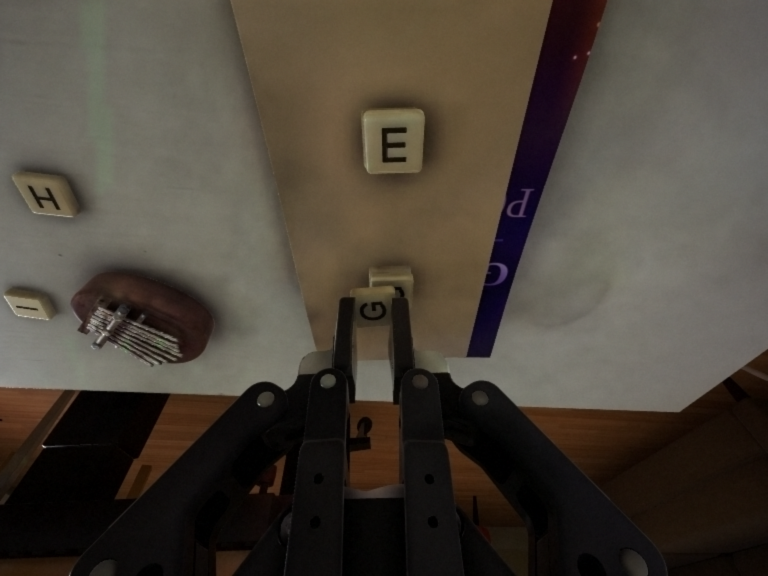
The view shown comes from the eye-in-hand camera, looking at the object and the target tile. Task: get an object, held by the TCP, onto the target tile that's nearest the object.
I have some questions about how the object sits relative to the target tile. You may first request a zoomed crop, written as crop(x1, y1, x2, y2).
crop(310, 210, 460, 360)
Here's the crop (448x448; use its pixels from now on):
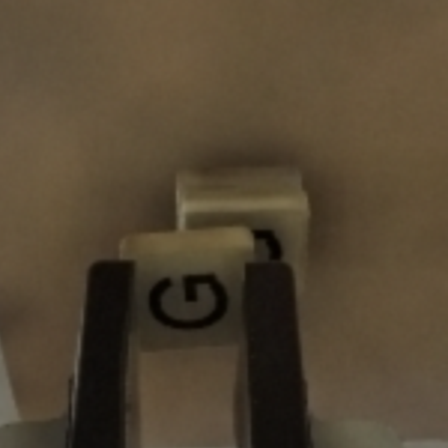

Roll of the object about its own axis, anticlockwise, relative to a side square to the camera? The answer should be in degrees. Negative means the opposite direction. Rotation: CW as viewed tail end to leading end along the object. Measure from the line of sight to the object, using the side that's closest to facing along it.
6

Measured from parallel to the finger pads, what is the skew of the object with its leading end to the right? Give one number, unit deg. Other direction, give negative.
0

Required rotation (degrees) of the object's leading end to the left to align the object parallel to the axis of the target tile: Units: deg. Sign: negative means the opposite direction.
0

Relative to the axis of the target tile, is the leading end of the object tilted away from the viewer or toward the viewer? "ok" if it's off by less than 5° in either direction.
Away

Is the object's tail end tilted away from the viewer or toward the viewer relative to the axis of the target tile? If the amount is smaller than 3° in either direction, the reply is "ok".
Toward
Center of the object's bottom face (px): [191, 281]
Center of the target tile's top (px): [245, 257]
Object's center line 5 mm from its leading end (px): [191, 302]
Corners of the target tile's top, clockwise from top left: [180, 211], [311, 208], [304, 299], [184, 302]
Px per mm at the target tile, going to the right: 6.5
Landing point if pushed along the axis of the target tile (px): [191, 255]
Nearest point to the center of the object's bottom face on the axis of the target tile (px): [246, 283]
